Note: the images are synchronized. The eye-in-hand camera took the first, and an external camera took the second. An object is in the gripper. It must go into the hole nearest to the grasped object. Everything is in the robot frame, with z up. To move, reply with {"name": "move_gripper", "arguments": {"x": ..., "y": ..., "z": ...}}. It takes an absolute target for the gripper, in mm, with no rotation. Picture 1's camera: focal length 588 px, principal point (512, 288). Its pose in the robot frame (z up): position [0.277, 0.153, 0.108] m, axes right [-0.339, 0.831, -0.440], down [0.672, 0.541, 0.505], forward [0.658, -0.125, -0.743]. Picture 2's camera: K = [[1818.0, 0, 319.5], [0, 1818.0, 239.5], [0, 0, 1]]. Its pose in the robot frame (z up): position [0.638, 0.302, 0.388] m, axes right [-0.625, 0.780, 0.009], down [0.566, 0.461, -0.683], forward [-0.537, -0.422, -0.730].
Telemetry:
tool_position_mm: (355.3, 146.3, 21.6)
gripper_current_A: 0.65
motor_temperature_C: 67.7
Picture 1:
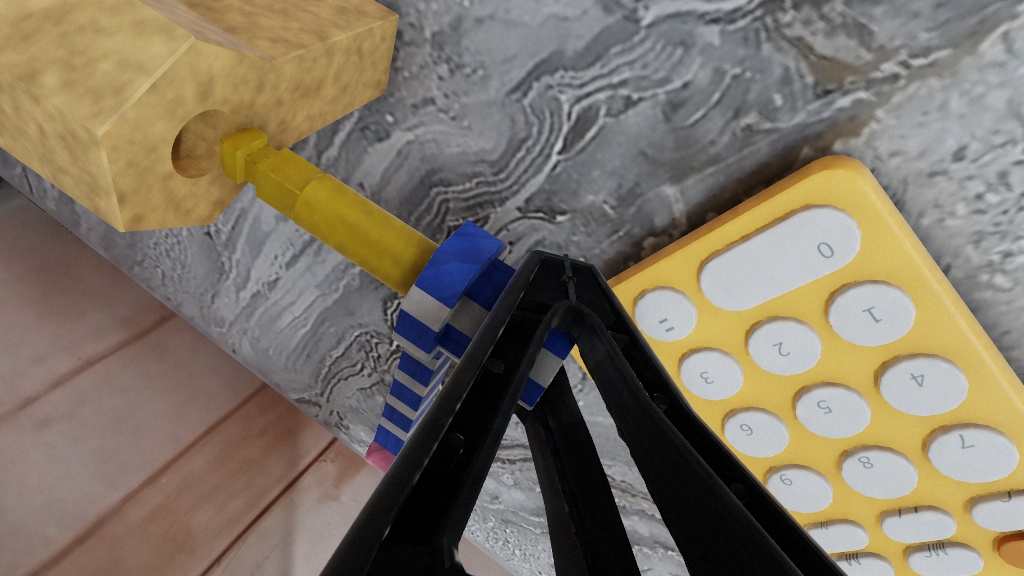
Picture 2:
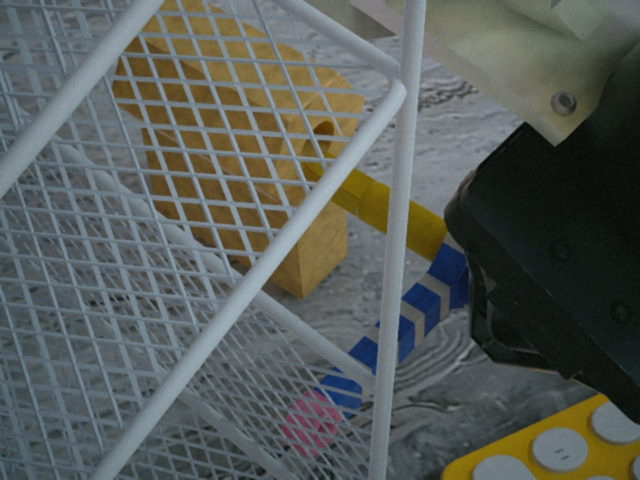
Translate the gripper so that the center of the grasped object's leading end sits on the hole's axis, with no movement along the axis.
{"name": "move_gripper", "arguments": {"x": 352.7, "y": 146.3, "z": 27.9}}
